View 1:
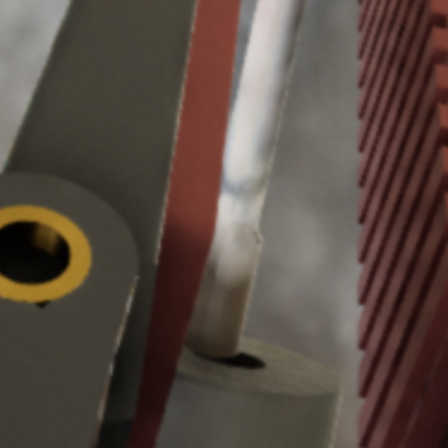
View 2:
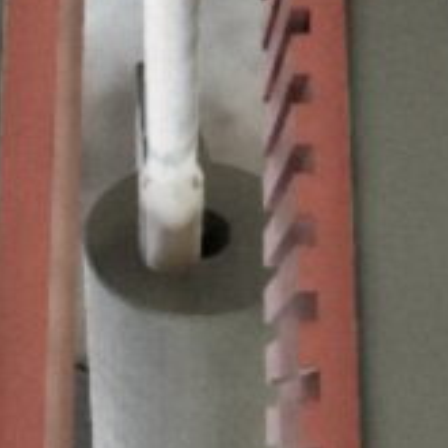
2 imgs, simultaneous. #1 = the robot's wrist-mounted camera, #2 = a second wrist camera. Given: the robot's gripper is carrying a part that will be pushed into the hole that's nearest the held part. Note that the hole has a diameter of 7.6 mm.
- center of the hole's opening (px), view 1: [227, 357]
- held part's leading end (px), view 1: [208, 345]
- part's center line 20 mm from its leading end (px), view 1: [251, 142]
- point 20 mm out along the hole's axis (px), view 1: [268, 155]
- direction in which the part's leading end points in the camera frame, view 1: [-0.21, 0.98, 0.00]
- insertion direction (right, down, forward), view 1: [-0.20, 0.97, -0.13]
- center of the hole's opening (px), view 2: [195, 232]
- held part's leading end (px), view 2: [170, 250]
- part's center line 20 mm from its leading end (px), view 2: [172, 109]
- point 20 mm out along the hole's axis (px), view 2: [199, 77]
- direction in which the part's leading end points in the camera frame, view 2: [0.00, 0.72, 0.70]
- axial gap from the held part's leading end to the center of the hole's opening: 0.0016 m
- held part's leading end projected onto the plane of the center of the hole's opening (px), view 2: [170, 262]
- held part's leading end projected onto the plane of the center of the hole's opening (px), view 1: [204, 362]
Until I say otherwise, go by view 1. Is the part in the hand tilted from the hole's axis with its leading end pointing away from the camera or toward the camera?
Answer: away
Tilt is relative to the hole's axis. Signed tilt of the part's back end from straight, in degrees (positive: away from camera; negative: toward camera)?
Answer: -7°
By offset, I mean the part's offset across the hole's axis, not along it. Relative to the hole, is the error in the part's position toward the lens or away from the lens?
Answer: Toward the lens
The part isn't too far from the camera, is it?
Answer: No, it isn't.
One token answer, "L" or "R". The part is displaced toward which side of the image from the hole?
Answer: L
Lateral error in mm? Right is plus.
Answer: -2.1 mm
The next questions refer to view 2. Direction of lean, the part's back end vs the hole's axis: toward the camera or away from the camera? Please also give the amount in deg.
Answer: toward, 7°
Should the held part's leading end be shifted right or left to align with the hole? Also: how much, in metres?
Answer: right, 0.0025 m
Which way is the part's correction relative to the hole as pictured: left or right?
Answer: Right
